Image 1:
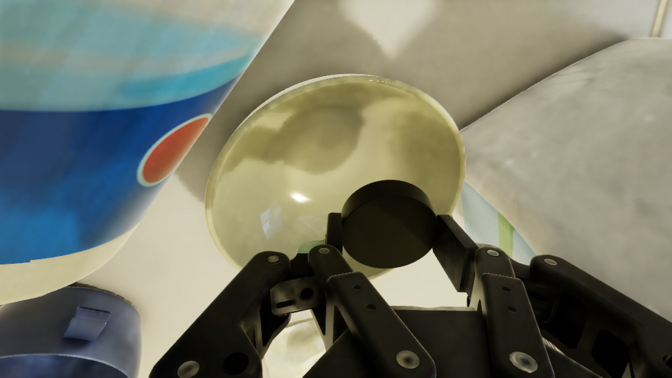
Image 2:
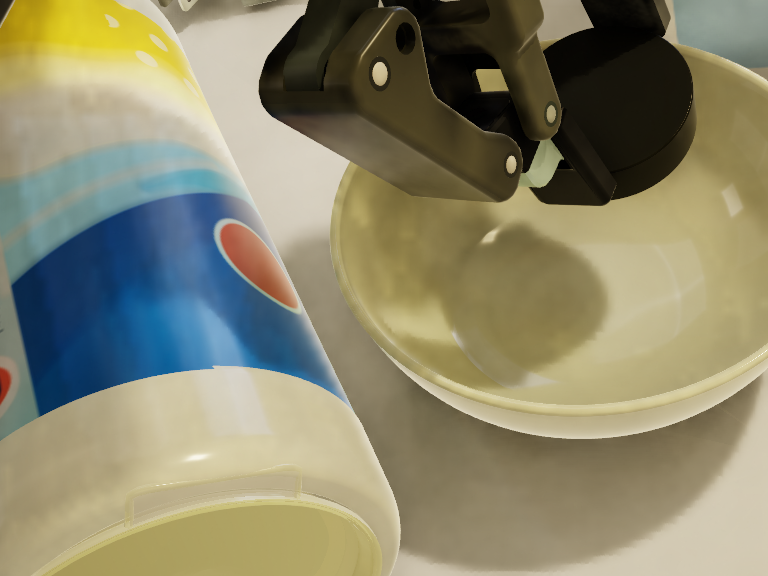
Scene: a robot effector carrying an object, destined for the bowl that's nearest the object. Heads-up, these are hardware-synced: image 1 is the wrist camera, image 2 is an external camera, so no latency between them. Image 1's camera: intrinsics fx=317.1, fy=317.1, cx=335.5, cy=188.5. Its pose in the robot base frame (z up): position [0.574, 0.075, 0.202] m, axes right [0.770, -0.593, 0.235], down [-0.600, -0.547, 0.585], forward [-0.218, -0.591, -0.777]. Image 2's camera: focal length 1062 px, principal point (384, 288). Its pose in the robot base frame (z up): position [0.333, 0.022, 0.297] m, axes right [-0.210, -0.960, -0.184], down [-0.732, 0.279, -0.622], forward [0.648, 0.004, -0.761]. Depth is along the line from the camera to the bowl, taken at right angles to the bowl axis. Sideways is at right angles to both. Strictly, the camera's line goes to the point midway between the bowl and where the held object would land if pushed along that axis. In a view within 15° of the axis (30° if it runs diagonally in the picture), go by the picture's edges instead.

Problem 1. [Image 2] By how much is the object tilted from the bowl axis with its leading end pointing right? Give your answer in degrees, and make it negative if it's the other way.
7

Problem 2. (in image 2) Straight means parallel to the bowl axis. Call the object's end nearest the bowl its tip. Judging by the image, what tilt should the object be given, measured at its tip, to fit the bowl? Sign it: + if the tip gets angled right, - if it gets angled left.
-7°

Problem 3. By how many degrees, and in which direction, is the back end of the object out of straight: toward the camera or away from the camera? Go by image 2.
12°, toward the camera

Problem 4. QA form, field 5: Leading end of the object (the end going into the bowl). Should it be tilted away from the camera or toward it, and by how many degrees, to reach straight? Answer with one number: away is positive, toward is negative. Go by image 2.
-12°

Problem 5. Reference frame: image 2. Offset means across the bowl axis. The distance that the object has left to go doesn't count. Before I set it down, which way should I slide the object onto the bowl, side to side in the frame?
Left

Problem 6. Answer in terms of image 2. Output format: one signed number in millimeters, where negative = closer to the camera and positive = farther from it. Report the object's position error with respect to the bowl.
18.5

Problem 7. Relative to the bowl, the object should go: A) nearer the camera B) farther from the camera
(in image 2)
A
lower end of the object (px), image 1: (386, 217)
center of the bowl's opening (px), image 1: (344, 209)
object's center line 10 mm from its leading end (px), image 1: (388, 230)
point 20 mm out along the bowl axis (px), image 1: (355, 235)
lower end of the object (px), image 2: (606, 126)
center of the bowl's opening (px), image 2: (575, 198)
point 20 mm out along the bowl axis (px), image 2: (571, 146)
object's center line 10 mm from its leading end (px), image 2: (601, 106)
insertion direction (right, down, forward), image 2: [0.18, 0.62, 0.76]
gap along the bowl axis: 8.8 mm
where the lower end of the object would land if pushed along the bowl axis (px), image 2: (607, 149)
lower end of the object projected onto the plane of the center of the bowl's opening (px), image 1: (380, 207)
